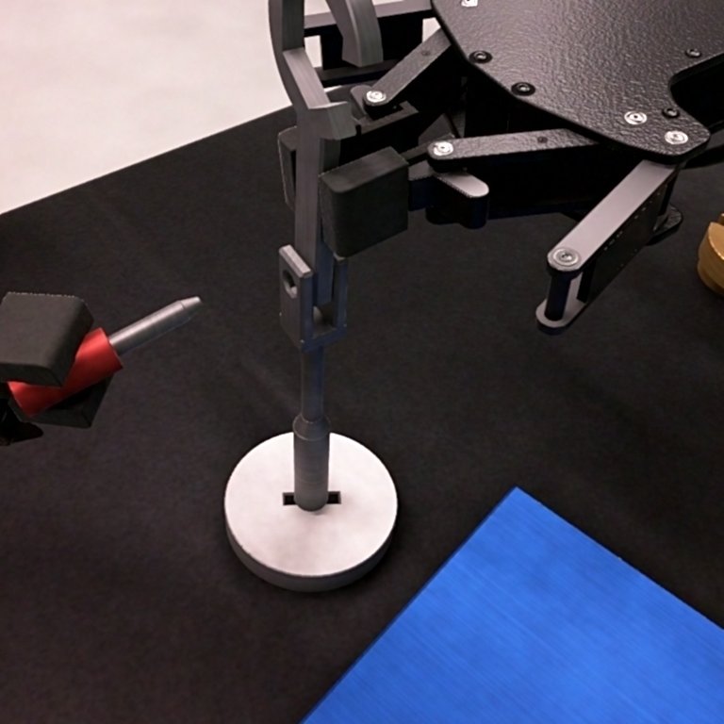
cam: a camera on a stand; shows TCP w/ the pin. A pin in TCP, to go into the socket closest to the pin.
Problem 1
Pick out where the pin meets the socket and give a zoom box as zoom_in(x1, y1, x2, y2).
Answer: zoom_in(0, 150, 310, 460)
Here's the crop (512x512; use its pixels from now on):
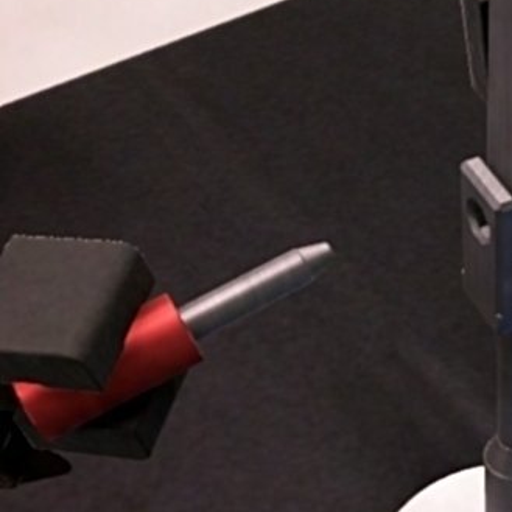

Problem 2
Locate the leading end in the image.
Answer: (331, 250)

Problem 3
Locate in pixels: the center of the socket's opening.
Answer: (478, 221)

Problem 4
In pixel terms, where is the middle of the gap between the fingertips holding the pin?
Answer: (156, 356)

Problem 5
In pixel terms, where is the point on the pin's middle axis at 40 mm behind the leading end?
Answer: (55, 393)

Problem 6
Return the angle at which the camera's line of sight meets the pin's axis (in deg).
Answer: 83°

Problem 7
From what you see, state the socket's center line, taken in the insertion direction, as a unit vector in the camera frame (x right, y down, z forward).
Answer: [0.86, -0.35, 0.38]

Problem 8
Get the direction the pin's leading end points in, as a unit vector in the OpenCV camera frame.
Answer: [0.84, -0.48, 0.26]

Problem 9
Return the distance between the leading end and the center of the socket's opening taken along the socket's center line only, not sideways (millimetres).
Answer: 22 mm

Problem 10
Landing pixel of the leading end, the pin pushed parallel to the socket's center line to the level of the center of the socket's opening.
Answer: (477, 200)

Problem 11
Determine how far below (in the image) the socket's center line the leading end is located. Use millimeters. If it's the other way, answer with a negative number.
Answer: -3

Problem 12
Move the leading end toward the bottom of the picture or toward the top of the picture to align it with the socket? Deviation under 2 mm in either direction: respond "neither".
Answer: down

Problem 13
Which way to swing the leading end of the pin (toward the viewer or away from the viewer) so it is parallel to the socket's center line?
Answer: away

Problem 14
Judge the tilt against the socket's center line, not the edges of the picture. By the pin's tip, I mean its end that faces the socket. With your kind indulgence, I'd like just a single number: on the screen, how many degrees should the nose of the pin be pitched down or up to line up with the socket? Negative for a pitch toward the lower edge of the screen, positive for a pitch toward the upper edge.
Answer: -8°

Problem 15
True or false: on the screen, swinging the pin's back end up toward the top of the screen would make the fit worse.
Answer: False

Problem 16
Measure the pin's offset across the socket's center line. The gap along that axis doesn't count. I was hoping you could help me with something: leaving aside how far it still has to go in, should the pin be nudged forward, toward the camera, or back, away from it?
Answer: back

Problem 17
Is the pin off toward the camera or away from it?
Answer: toward
